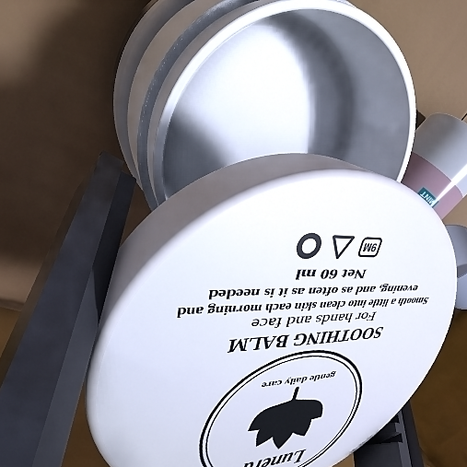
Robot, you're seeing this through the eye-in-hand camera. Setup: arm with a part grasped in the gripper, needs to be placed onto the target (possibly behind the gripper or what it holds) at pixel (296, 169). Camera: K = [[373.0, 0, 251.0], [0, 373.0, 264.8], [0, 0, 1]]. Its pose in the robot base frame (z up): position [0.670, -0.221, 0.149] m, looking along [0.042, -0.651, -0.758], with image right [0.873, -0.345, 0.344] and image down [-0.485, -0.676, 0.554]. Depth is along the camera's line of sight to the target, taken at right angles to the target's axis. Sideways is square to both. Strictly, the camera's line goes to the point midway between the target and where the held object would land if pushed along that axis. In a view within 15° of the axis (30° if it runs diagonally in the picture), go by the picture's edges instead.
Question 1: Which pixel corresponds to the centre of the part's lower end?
x=273, y=330
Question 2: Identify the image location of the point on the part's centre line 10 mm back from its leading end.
x=297, y=362
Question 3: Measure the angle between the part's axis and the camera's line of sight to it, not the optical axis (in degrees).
45°
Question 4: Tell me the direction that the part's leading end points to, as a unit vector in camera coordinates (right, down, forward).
[-0.37, -0.44, 0.82]
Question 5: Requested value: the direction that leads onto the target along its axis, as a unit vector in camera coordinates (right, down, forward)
[-0.34, -0.55, 0.76]
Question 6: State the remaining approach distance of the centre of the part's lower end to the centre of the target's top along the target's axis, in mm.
25 mm
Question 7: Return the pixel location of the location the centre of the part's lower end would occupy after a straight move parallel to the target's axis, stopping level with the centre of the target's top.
x=234, y=261
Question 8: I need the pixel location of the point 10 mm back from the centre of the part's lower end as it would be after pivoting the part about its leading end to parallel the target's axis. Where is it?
x=295, y=368
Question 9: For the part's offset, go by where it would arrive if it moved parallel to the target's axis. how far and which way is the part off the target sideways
25 mm left
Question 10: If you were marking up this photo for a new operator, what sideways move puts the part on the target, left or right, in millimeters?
Right, 25 mm
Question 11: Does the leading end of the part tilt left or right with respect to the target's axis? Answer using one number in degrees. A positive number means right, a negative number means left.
-6
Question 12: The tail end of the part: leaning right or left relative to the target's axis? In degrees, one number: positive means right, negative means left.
6
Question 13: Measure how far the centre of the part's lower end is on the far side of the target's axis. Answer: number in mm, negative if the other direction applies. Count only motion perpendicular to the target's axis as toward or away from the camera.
9
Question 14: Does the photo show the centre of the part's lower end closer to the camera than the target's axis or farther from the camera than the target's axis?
Farther
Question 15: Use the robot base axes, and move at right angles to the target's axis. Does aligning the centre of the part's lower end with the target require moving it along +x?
Yes
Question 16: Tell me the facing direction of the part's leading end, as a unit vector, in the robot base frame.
[-0.08, -0.11, -0.99]
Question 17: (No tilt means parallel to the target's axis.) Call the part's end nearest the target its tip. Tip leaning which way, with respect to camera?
Away from the camera.
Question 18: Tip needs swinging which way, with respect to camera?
Toward the camera.
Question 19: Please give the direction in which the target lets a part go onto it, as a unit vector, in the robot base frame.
[0.00, 0.00, -1.00]
